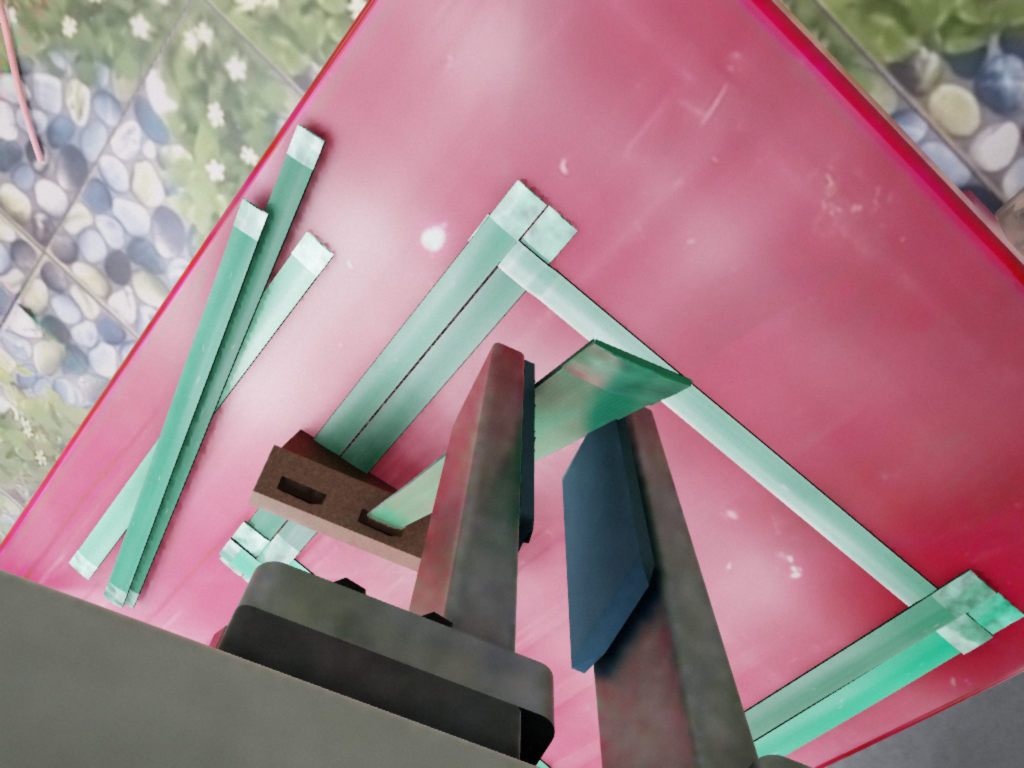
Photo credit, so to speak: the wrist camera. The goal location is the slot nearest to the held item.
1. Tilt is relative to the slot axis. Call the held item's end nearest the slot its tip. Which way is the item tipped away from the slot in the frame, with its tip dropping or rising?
rising
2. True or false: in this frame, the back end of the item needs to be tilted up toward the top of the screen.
True
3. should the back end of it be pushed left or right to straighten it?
right
